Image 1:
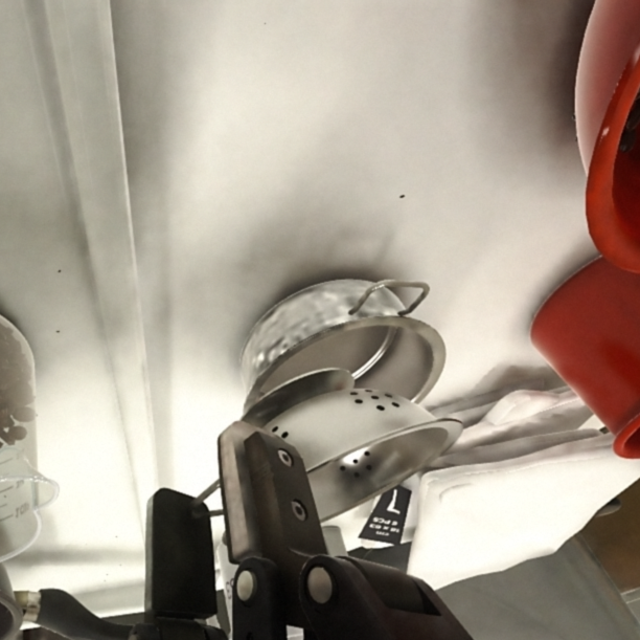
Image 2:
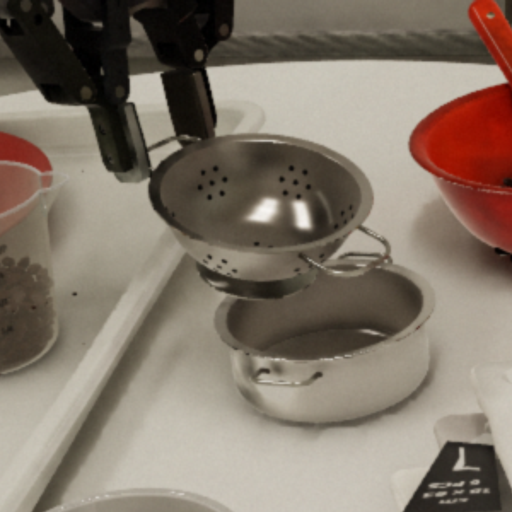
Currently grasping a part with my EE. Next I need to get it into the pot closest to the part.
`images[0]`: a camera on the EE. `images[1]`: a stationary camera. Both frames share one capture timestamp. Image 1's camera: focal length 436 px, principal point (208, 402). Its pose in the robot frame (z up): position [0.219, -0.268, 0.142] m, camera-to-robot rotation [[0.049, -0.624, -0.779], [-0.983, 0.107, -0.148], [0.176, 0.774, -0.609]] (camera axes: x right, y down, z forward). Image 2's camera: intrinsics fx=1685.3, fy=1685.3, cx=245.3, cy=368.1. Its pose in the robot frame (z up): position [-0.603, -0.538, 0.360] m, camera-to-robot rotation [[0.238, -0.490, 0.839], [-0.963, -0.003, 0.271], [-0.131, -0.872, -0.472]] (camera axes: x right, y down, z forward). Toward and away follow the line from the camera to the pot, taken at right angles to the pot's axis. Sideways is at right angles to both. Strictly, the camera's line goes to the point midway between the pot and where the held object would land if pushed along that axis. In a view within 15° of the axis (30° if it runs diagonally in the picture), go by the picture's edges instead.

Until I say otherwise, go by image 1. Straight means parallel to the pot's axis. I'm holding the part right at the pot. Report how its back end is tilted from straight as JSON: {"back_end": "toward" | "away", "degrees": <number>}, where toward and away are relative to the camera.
{"back_end": "away", "degrees": 11.5}
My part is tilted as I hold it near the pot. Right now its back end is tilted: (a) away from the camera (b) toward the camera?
a
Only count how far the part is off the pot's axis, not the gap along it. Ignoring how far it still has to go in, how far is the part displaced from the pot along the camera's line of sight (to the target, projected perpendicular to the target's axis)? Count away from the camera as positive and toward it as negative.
-27.5 mm
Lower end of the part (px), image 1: (294, 409)
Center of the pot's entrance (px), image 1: (342, 396)
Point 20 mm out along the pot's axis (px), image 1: (358, 429)
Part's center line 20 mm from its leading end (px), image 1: (316, 448)
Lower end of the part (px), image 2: (257, 264)
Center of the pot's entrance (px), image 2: (323, 306)
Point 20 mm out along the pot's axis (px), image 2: (319, 266)
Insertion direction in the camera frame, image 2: [0.13, 0.87, 0.47]
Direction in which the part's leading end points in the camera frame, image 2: [-0.04, 0.79, 0.61]
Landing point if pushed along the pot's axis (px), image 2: (261, 293)
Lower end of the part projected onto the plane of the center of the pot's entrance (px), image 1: (284, 384)
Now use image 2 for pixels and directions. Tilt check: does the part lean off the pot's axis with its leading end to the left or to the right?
Left
